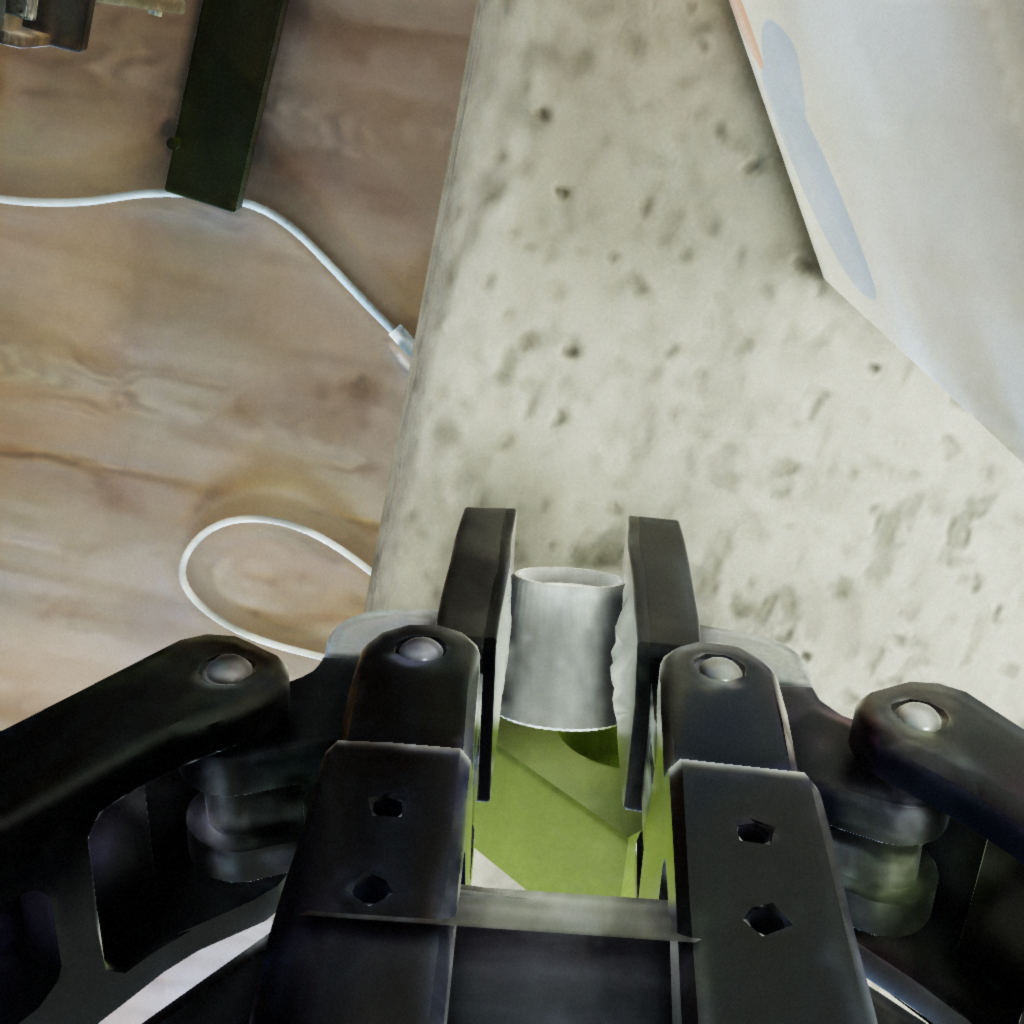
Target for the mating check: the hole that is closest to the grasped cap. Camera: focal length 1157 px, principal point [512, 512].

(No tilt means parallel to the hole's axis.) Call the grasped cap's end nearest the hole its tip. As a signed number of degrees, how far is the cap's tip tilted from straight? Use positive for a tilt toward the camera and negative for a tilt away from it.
+14.7°

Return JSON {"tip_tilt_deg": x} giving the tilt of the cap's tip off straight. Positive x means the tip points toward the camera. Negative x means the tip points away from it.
{"tip_tilt_deg": 14.7}

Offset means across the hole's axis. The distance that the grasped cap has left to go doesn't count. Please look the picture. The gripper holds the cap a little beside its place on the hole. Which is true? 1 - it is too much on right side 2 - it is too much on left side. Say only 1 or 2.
2

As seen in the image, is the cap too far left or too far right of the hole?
Too far left

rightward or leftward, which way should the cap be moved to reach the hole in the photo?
rightward

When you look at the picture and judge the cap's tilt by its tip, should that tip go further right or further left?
The tip should go further left.

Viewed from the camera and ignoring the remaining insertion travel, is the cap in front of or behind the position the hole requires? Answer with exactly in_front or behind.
in_front
